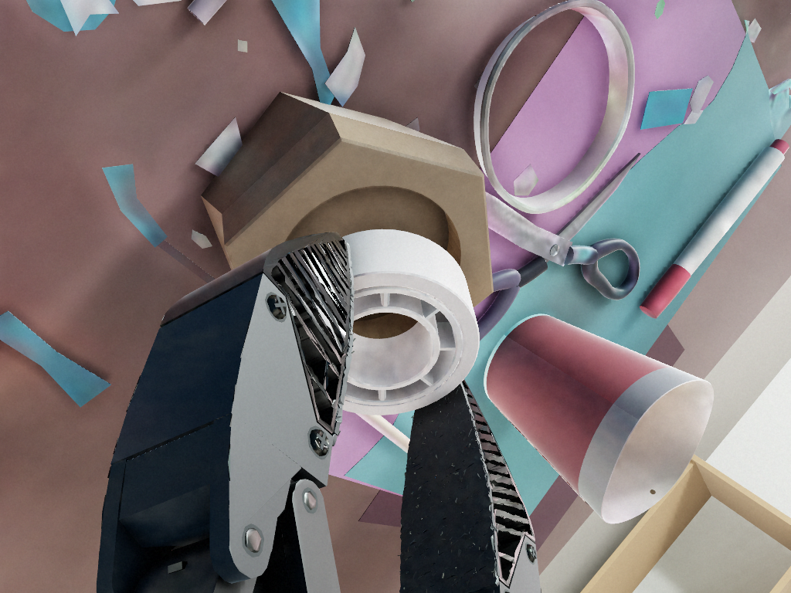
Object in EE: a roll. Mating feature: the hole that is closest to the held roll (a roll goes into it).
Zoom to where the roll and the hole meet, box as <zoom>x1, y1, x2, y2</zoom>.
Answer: <zoom>250, 80, 610, 440</zoom>
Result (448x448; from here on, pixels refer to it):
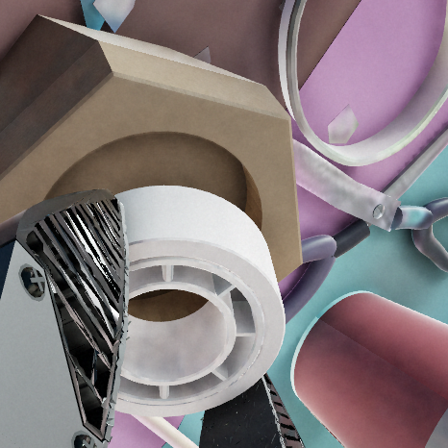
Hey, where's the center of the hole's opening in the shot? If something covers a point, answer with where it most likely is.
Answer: [150, 238]
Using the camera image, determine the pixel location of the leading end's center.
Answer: [161, 278]
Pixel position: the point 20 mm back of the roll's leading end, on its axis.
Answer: [166, 335]
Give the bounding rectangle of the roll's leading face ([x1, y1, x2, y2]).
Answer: [50, 184, 270, 358]
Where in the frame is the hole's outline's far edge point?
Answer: [182, 319]
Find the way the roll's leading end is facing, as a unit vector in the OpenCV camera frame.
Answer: [-0.07, -0.61, 0.79]
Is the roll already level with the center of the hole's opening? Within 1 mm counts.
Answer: no
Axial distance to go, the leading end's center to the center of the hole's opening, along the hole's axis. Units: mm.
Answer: 12.3 mm
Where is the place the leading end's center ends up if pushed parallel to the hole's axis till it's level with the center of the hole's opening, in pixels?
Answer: [150, 249]
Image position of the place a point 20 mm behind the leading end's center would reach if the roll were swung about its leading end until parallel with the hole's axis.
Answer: [183, 332]
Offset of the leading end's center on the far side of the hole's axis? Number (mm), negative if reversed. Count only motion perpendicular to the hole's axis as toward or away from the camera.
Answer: 3.3
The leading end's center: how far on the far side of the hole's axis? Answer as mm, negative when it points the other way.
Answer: 3.3
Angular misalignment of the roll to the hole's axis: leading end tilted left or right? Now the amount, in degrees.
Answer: right, 10°
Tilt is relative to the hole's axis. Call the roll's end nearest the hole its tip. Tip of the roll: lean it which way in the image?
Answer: Left
